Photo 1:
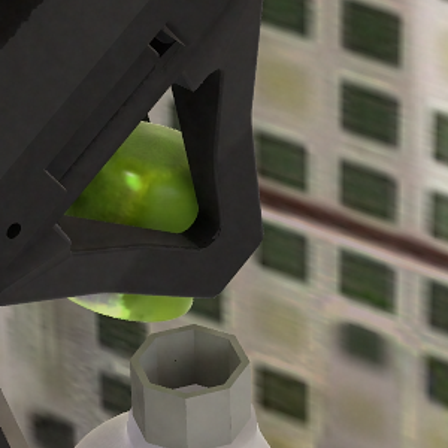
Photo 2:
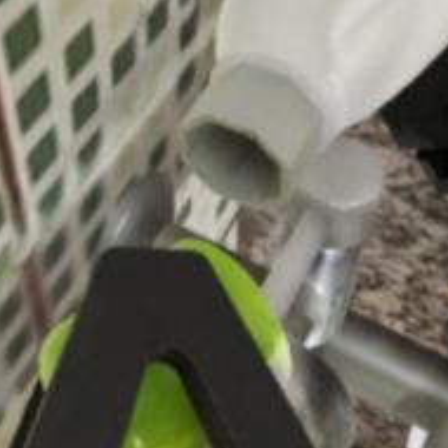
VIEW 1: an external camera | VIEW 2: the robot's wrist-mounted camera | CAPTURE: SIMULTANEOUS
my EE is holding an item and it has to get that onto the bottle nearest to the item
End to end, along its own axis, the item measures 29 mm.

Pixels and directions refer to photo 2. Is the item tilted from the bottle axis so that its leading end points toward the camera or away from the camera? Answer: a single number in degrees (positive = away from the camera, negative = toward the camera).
+2
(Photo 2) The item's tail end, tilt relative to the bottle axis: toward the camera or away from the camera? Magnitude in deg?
toward, 2°
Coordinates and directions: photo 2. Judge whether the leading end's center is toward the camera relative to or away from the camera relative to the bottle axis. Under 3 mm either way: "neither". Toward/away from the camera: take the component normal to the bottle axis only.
away
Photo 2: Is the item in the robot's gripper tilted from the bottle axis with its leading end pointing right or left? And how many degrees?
right, 22°
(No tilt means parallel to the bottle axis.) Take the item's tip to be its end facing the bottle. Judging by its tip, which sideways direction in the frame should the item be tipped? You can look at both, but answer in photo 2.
Left
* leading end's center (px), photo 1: (116, 287)
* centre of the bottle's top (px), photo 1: (190, 360)
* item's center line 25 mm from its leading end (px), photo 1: (155, 157)
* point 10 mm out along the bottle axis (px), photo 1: (188, 315)
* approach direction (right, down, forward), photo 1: [-0.03, 0.81, 0.59]
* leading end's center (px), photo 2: (229, 314)
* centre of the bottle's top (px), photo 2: (232, 164)
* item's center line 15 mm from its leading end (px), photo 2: (151, 369)
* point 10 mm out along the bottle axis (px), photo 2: (202, 209)
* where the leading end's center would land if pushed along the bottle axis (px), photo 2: (285, 218)
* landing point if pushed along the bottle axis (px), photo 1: (120, 377)
